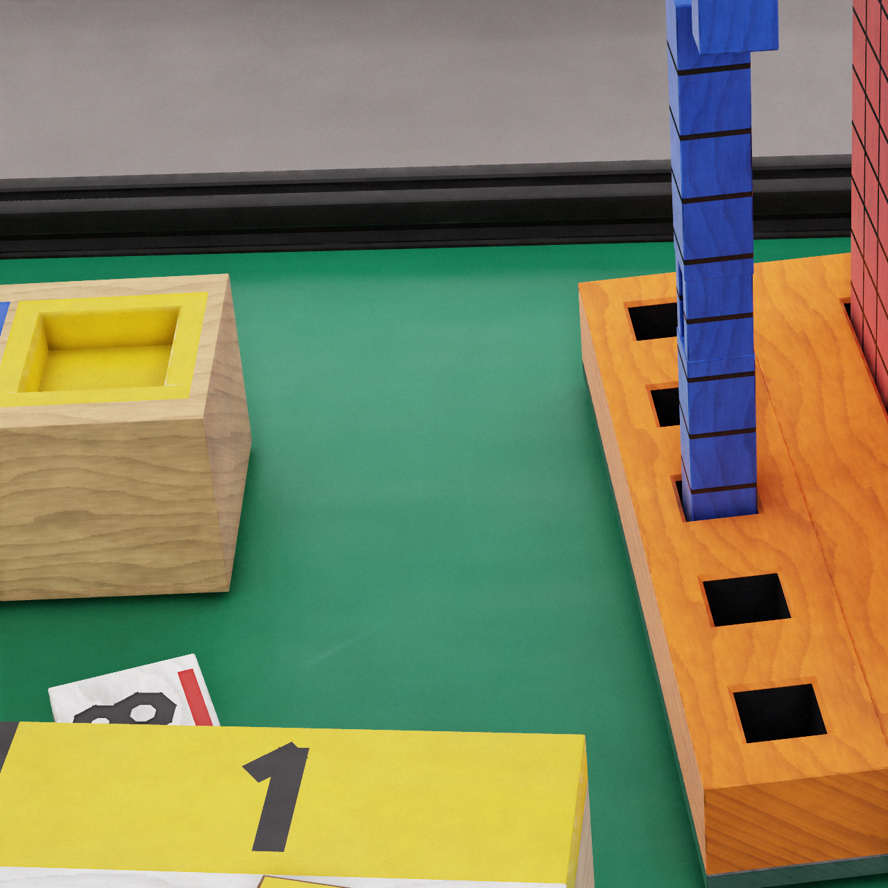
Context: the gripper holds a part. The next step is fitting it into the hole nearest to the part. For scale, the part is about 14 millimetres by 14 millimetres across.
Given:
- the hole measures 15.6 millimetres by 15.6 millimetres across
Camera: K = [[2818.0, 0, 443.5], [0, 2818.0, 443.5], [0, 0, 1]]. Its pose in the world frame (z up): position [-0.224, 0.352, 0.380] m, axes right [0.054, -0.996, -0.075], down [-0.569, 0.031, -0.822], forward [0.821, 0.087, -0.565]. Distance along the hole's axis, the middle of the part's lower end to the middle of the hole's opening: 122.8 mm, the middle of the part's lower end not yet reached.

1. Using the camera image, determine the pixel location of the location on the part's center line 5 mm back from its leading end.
(734, 15)
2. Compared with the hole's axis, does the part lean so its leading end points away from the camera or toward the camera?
Toward
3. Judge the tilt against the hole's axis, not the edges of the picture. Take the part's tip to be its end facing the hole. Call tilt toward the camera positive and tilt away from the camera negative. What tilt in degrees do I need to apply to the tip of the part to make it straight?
-10°
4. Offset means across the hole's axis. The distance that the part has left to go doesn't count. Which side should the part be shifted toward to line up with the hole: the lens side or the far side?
the lens side
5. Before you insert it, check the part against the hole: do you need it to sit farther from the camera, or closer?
Closer
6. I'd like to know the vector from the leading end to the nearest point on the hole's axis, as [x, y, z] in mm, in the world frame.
[-2.8, -0.2, 0.0]
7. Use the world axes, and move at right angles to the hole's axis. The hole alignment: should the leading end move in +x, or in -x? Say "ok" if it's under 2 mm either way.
-x
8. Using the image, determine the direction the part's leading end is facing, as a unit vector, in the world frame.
[-0.18, 0.00, -0.98]
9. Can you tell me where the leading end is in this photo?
(735, 42)
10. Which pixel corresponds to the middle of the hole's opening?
(746, 596)
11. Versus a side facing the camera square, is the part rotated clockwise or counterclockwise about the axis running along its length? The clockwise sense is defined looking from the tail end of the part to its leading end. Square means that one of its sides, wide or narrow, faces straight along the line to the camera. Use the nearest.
Counterclockwise
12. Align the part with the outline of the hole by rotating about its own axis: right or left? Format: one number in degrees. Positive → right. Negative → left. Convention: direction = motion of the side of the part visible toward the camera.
+4
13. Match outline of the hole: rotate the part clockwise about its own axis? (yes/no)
No
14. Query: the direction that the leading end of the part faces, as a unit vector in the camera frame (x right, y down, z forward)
[0.07, 0.91, 0.41]
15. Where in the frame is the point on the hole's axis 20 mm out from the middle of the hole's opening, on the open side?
(745, 516)
